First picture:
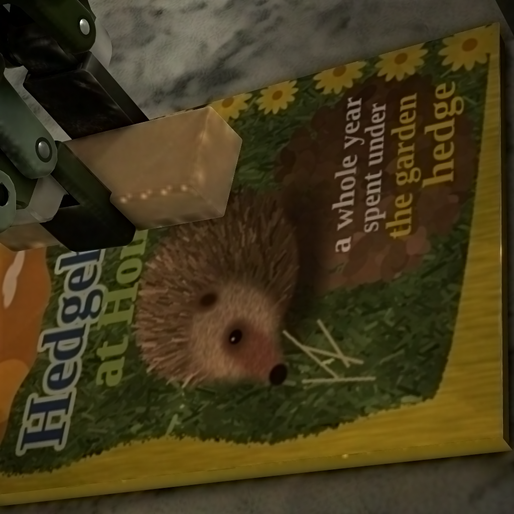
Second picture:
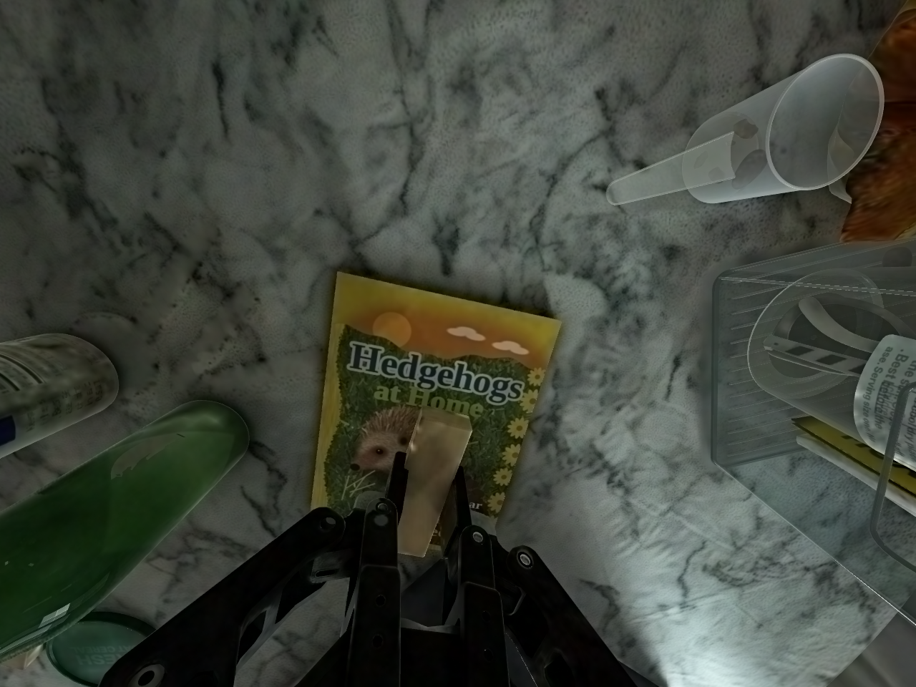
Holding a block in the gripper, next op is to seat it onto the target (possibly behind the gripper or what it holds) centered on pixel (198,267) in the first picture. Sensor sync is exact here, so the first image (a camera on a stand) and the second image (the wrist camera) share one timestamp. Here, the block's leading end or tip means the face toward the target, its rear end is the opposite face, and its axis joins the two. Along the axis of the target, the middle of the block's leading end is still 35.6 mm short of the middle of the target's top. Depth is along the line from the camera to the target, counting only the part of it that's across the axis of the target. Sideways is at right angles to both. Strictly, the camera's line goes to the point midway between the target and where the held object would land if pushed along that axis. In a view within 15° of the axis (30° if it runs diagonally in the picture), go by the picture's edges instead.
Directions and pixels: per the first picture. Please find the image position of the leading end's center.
(123,199)
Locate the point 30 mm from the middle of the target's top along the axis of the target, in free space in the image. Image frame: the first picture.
(142,213)
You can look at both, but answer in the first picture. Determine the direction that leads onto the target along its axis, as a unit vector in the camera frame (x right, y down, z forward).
[0.47, 0.51, 0.72]
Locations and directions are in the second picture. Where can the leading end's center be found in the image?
(423,472)
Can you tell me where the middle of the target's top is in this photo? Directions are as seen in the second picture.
(423,437)
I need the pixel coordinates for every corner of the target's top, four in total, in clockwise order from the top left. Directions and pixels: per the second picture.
(336,270), (563,320), (485,556), (306,534)
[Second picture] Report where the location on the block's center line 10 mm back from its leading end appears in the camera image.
(423,484)
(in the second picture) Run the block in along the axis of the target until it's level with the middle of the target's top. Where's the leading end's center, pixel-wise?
(426,433)
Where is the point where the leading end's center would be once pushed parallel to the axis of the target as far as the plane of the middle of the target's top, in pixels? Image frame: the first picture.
(190,264)
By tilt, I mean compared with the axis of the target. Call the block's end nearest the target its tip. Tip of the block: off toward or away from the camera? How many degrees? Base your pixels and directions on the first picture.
Toward, 4°
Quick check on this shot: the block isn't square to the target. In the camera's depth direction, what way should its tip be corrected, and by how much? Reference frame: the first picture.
Away from the camera, 4°
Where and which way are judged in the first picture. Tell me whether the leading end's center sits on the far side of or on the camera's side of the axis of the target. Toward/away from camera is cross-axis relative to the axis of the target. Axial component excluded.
far side
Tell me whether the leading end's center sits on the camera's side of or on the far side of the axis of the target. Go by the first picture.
far side
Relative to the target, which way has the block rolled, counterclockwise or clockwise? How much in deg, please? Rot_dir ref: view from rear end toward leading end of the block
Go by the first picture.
7 degrees clockwise
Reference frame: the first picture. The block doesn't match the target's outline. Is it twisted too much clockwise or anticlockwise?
clockwise
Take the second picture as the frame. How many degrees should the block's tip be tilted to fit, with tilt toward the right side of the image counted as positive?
2°
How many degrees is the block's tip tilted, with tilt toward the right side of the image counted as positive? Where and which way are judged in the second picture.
-2°
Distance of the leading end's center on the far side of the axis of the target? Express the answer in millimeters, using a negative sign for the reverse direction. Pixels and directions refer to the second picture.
-2.7
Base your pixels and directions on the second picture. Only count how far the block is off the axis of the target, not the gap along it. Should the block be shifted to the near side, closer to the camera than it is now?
No
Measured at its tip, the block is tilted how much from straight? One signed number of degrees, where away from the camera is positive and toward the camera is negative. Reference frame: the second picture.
+4°
